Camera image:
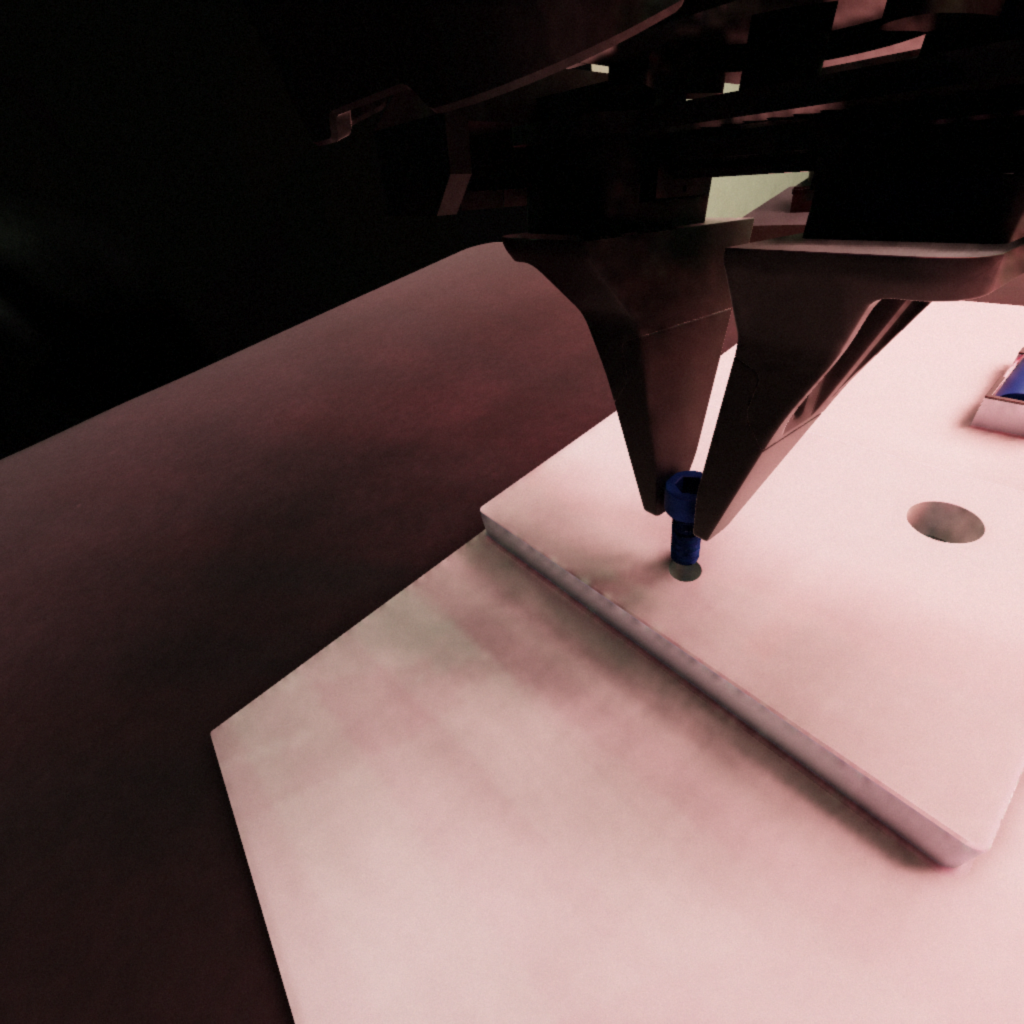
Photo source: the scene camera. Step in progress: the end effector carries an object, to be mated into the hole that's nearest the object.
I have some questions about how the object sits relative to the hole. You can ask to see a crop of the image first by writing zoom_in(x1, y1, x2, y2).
zoom_in(610, 480, 760, 630)
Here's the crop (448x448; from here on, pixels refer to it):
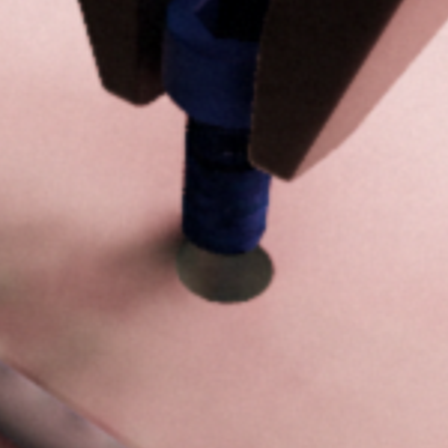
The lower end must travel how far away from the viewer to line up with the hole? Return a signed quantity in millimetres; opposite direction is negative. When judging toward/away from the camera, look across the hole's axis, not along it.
-4.9
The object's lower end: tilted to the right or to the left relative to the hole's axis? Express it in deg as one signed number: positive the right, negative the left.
-1
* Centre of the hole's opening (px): [223, 266]
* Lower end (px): [222, 228]
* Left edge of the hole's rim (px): [175, 261]
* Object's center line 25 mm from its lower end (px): [237, 45]
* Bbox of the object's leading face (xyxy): [181, 198, 265, 259]
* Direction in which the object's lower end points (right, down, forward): [0.19, 0.72, 0.66]
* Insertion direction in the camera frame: [0.20, 0.73, 0.65]
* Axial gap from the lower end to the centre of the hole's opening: 0.1 mm
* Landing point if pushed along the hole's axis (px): [222, 229]
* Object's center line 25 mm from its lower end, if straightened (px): [233, 43]
